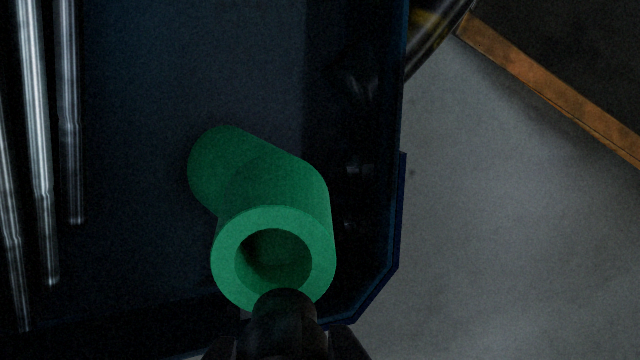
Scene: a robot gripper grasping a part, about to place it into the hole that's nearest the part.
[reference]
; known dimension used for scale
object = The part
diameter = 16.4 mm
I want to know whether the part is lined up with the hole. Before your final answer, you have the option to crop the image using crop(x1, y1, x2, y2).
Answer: crop(160, 140, 380, 360)
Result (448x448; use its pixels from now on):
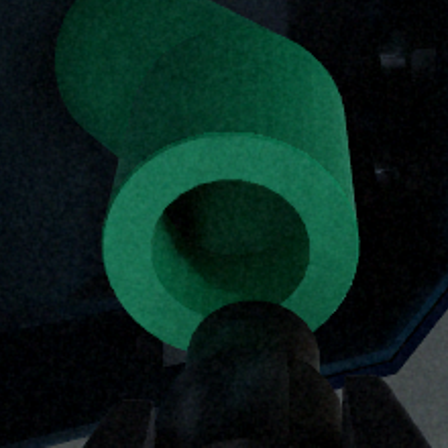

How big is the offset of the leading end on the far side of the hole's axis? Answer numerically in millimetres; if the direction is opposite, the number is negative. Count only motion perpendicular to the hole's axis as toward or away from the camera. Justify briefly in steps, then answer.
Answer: Leading end at [253, 354], hole at [230, 251]
Gap along the axis ≈ 24.0 mm
Pushed straight in, it lands at [256, 232]
Its miss has a component of 19.4 px towards the camera
Scale that way ≈ 7.85 px/mm
Offset = 19.4 / 7.85 = 2.5 mm
Answer: -2.5
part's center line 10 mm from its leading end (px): [251, 416]
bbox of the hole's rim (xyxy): [150, 179, 310, 319]
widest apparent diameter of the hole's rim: 160 px
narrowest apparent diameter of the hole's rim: 140 px
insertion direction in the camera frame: [-0.03, -0.38, 0.92]
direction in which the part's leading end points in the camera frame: [-0.03, -0.37, 0.93]
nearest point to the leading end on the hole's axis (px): [222, 374]
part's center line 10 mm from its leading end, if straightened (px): [251, 417]
